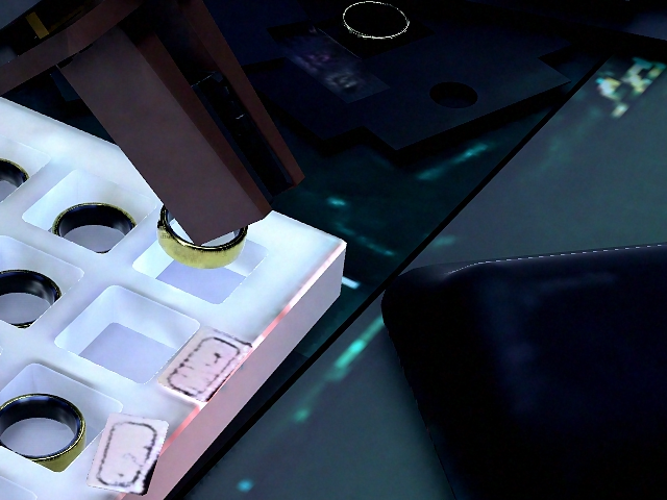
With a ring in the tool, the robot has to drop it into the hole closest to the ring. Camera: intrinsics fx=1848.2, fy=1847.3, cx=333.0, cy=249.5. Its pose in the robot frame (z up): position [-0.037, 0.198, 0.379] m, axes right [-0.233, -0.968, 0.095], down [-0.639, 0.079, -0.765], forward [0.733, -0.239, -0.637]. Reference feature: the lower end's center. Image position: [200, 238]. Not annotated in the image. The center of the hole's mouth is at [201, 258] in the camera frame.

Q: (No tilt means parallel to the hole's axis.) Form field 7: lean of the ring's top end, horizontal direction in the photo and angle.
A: Right, 6.3°

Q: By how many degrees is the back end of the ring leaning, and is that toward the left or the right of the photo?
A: 6.3°, toward the right.

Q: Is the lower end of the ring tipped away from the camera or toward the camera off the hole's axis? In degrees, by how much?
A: 3.9° away

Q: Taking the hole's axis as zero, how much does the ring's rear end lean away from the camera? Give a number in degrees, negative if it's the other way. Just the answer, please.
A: -3.9

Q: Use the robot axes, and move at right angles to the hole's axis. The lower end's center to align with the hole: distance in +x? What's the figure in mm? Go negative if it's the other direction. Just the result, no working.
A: 0

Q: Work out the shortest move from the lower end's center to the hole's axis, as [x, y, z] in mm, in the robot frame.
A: [0.3, -0.8, 0.0]

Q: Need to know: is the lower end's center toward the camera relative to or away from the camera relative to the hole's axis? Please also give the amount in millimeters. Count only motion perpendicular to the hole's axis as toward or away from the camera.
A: 0 mm

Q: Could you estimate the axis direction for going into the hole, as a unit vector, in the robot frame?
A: [0.00, 0.00, -1.00]

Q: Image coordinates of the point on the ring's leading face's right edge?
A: [244, 245]

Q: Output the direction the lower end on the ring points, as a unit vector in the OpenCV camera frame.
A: [-0.20, 0.71, 0.68]

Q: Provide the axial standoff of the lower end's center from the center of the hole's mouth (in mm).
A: 7

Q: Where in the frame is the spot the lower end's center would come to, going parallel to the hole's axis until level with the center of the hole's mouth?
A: [198, 259]
